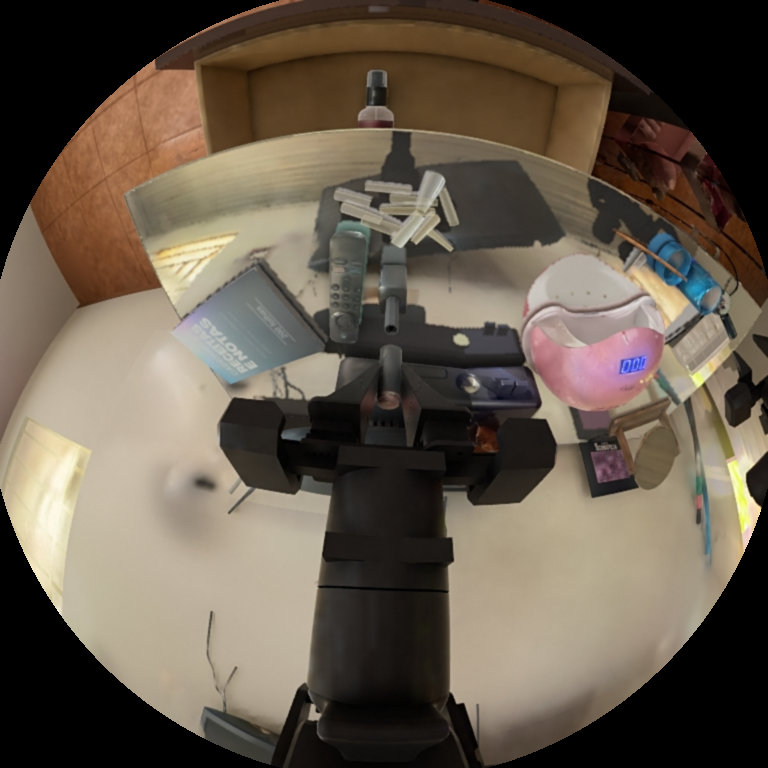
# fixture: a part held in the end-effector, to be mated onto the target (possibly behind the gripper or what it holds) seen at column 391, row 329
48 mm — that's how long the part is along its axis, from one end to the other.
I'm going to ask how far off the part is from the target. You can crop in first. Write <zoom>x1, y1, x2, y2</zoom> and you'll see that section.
<zoom>330, 300, 450, 420</zoom>
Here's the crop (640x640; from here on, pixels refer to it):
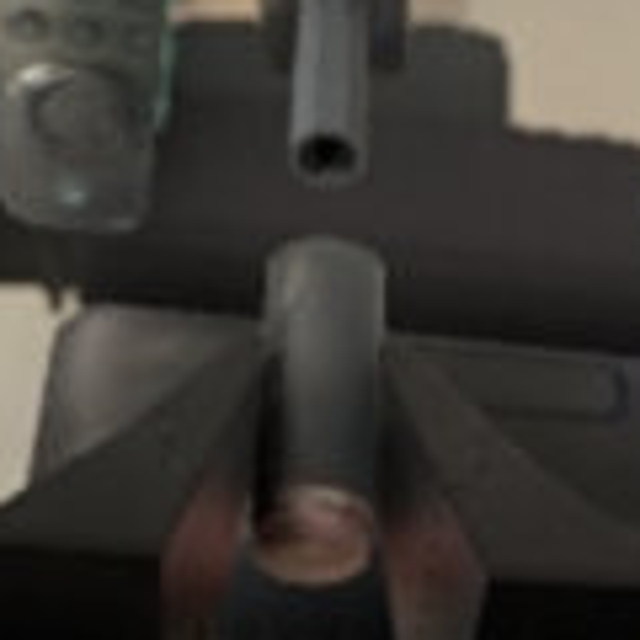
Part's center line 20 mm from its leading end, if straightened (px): (321, 376)
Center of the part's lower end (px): (325, 271)
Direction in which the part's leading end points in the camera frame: [0.06, -0.87, 0.49]
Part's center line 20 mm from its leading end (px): (319, 386)
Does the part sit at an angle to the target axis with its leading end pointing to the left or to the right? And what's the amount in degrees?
1° right
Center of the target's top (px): (327, 158)
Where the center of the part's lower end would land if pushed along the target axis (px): (330, 165)
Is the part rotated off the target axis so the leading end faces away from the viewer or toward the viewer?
Toward
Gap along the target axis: 23.1 mm
